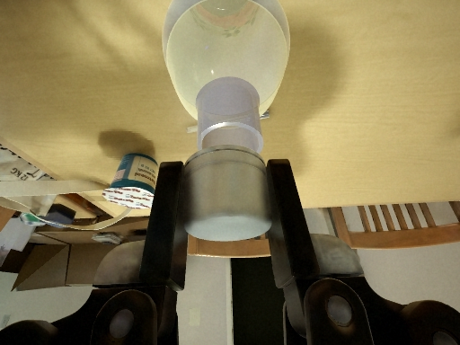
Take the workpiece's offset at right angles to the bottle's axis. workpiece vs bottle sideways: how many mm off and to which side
2.6 mm, left
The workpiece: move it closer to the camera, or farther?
Closer
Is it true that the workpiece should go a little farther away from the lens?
No
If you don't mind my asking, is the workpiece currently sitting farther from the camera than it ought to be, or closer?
farther
